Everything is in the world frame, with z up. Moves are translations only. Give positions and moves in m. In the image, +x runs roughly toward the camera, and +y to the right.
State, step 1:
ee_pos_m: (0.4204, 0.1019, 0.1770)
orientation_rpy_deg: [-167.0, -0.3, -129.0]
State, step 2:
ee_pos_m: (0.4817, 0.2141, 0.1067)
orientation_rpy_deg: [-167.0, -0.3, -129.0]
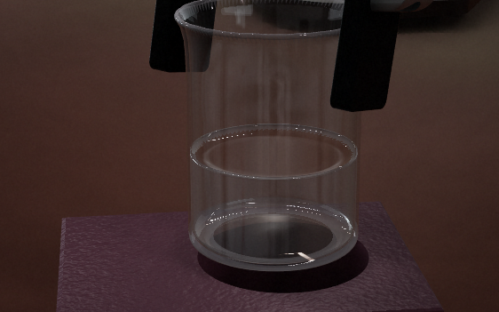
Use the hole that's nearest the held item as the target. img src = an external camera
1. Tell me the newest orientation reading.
[-167.0, -0.3, -129.0]

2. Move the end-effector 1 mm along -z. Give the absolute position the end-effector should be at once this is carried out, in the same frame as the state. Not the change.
(0.4817, 0.2141, 0.1057)

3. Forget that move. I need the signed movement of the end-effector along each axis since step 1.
(0.0613, 0.1122, -0.0703)

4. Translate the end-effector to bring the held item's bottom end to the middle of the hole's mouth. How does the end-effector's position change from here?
(0.0001, 0.0031, -0.0052)
